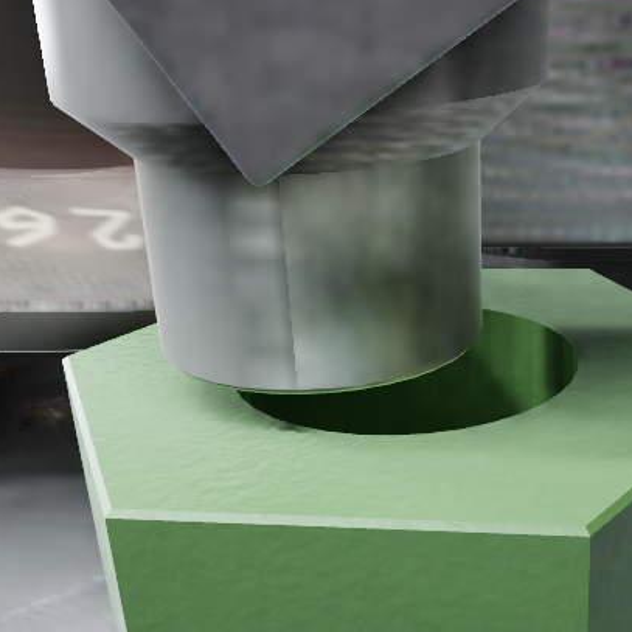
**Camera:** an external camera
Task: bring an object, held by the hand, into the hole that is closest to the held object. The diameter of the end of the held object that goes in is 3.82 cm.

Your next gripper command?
Move the object 10 mm right and 3 mm farther from the camera. Then guide it straight in.
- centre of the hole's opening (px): (405, 360)
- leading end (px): (323, 336)
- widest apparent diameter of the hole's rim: 344 px
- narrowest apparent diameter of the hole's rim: 129 px
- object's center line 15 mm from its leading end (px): (314, 212)
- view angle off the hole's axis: 68.3 deg
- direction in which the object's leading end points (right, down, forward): [0.04, 0.91, 0.41]
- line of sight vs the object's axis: 71.0 deg
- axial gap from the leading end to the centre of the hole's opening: 5 mm
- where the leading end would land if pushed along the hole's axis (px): (326, 374)
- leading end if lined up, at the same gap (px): (403, 323)
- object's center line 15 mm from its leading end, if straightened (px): (313, 213)
